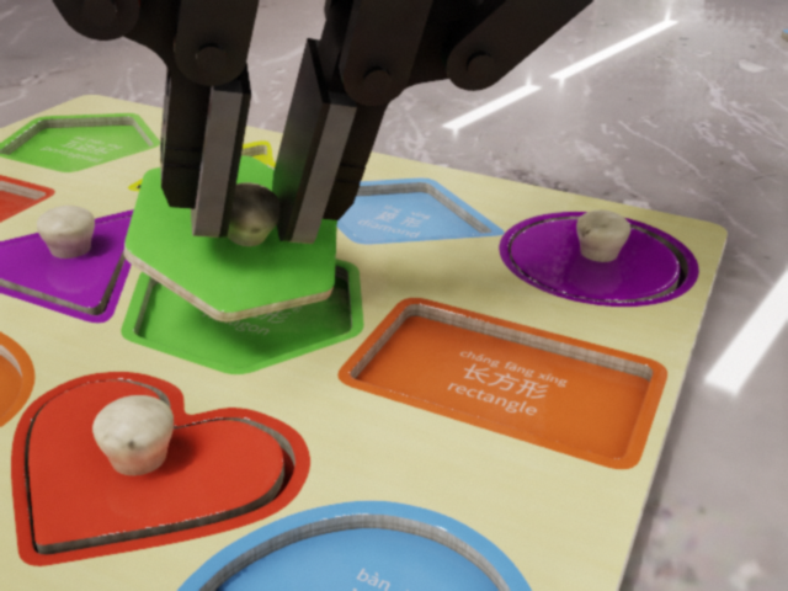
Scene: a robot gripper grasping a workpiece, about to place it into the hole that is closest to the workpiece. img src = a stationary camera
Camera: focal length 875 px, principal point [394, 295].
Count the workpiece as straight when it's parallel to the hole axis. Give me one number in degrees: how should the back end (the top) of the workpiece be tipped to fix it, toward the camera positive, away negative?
-18.1°
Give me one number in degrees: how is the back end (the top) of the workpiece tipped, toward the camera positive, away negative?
+18.1°
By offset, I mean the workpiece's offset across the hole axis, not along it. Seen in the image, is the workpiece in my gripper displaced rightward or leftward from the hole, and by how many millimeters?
Leftward, 1.6 mm
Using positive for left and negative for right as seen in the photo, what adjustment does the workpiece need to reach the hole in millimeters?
-1.6 mm
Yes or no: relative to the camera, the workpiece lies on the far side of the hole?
Yes
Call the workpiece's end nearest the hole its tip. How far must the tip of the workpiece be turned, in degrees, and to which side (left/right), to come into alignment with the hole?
11.7 degrees, right
